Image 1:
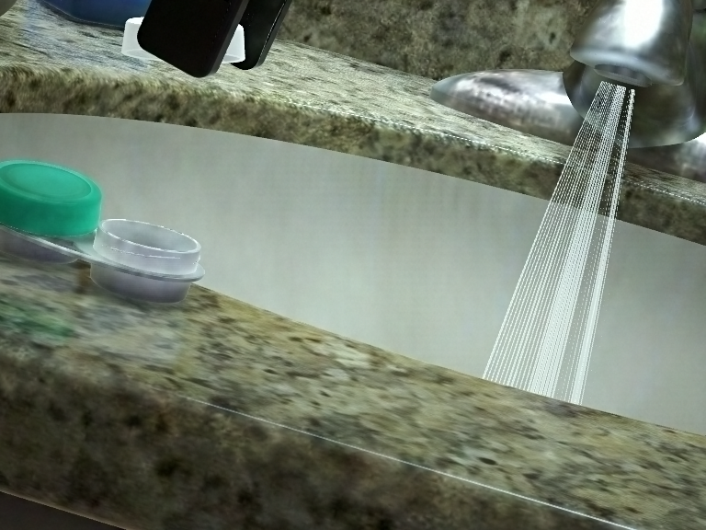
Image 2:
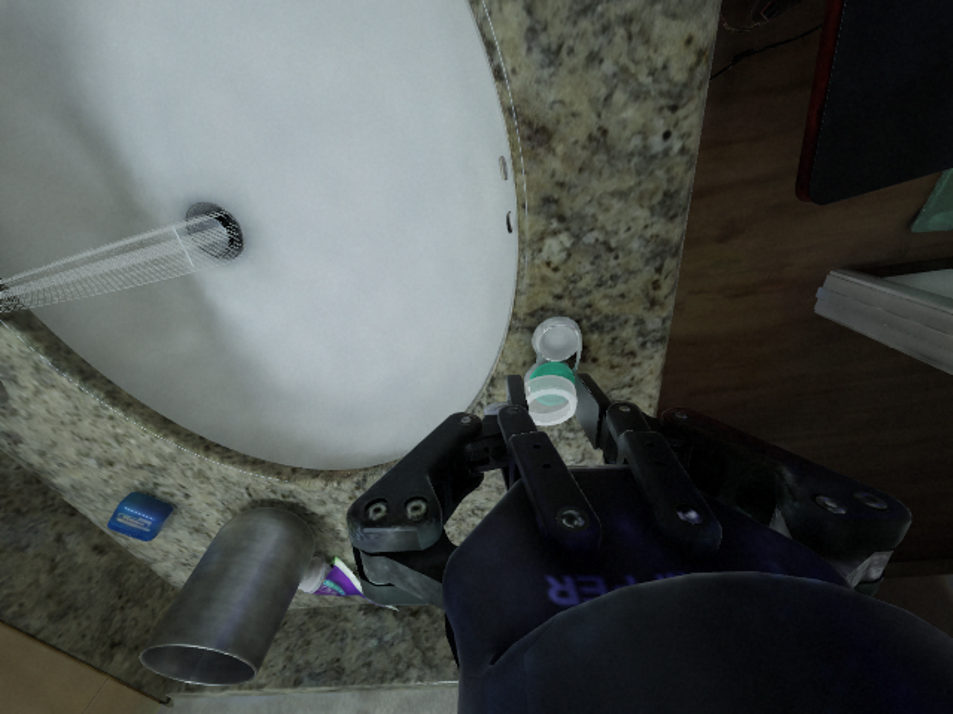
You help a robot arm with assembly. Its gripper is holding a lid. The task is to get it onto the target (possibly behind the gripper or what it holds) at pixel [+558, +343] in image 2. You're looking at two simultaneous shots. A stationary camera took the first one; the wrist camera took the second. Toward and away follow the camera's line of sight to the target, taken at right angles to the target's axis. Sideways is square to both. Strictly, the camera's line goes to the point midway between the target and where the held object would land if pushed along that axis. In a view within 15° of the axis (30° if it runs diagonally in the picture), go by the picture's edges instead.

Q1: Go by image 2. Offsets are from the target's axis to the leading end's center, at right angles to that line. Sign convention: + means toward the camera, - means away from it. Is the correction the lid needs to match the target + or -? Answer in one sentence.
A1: The correction is +.

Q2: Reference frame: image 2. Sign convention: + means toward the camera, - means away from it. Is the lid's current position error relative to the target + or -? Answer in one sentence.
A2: The error is -.
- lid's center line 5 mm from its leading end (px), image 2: (547, 403)

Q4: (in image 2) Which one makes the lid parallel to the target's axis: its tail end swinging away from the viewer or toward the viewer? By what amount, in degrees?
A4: 10.2° toward

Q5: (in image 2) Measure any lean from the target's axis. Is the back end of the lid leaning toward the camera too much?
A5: No

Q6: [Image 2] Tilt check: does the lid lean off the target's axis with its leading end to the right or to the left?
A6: right
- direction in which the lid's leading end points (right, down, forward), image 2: [0.00, -0.66, 0.75]
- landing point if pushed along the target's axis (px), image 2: (533, 354)
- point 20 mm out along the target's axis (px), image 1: (167, 160)
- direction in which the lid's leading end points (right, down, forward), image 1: [-0.06, 0.98, 0.17]
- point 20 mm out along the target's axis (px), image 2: (565, 359)
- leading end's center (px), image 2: (545, 395)
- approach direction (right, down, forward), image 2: [0.00, -0.51, 0.86]
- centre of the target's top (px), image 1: (150, 235)
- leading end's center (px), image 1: (183, 56)
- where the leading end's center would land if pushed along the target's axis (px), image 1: (145, 219)

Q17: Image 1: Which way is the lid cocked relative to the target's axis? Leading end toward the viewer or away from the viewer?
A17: toward

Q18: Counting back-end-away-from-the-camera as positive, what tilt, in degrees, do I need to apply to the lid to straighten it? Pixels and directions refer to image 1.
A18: -3.8 degrees
